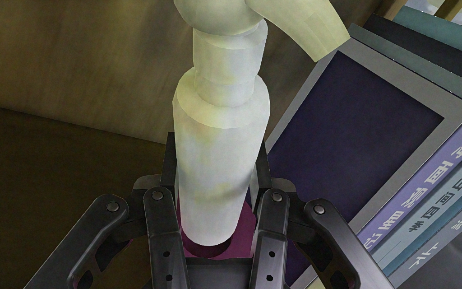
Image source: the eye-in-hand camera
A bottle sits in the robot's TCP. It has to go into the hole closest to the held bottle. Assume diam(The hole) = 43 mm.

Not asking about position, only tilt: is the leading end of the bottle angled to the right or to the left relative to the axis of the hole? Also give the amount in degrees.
Right, 1.0°

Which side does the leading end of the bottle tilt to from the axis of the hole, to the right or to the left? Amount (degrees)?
Right, 1.0°

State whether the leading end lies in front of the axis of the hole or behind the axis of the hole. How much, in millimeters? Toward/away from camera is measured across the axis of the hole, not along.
Behind, 1 mm

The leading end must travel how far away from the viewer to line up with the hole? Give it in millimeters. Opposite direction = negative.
-1
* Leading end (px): [209, 218]
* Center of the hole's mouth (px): [207, 231]
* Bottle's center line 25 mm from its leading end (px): [211, 203]
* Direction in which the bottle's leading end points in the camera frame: [-0.10, 0.58, 0.81]
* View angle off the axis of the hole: 19.5°
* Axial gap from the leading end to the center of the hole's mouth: 25 mm
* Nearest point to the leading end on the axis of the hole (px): [209, 219]
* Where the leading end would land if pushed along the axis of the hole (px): [207, 230]
